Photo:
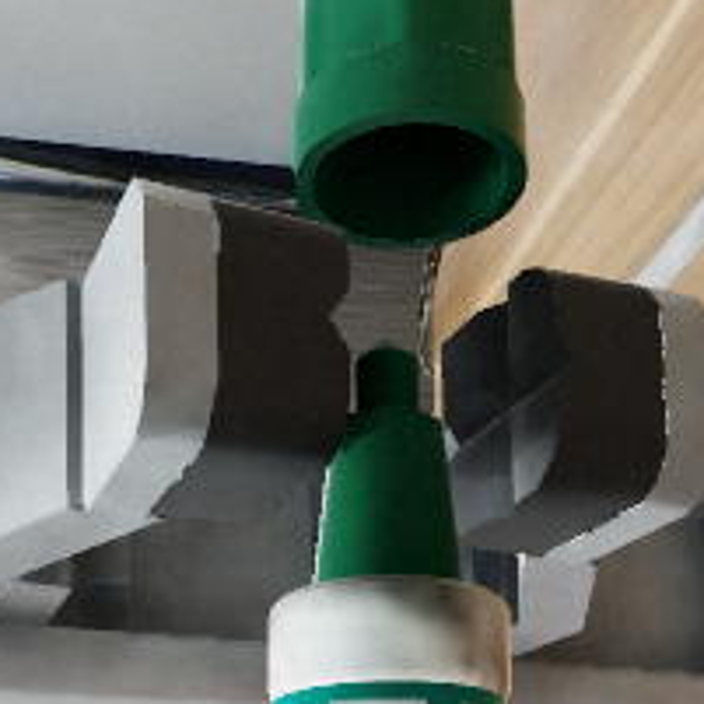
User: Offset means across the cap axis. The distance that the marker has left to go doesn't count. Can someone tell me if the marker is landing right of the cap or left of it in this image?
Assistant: It's landing left of it.

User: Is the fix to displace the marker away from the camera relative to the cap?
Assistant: Yes

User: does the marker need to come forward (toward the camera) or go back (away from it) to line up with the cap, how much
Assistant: back, 3 mm

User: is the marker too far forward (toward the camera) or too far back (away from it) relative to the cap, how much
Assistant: too far forward, 3 mm
